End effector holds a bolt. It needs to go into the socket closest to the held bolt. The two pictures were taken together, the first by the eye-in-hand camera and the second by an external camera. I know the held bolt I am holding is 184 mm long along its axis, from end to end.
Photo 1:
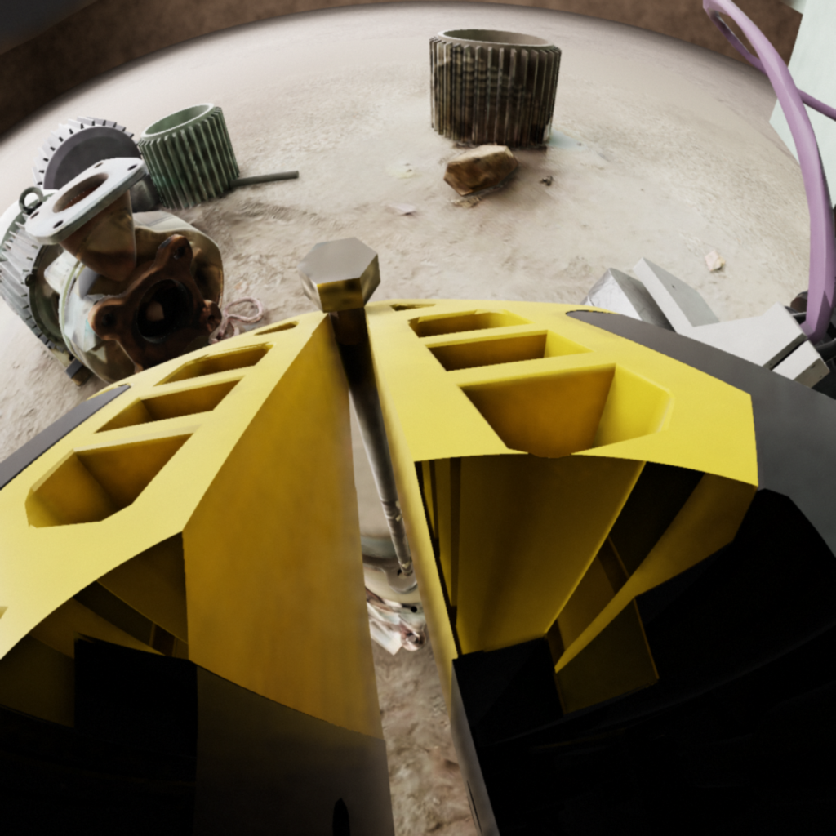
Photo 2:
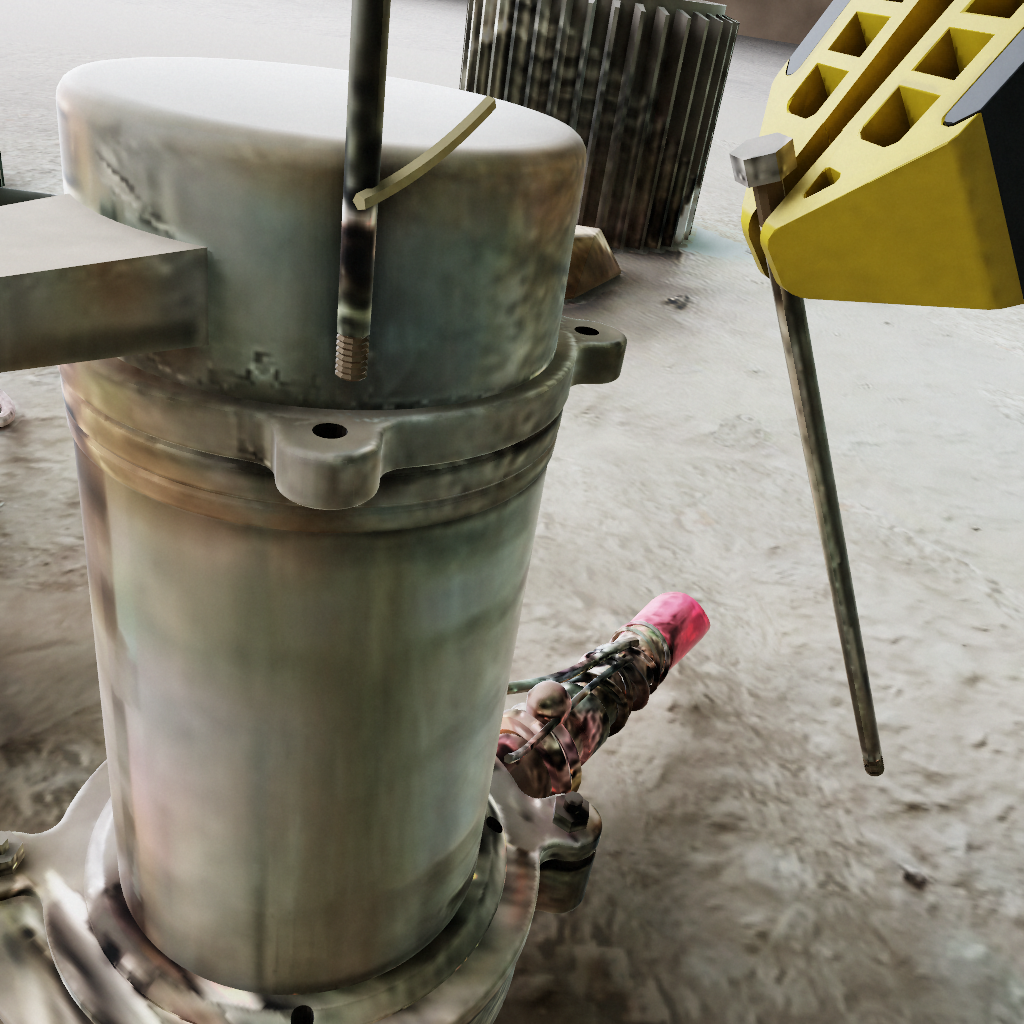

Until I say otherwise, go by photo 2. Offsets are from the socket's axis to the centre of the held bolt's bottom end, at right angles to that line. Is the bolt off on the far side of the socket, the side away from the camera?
No
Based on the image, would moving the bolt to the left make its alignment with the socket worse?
No
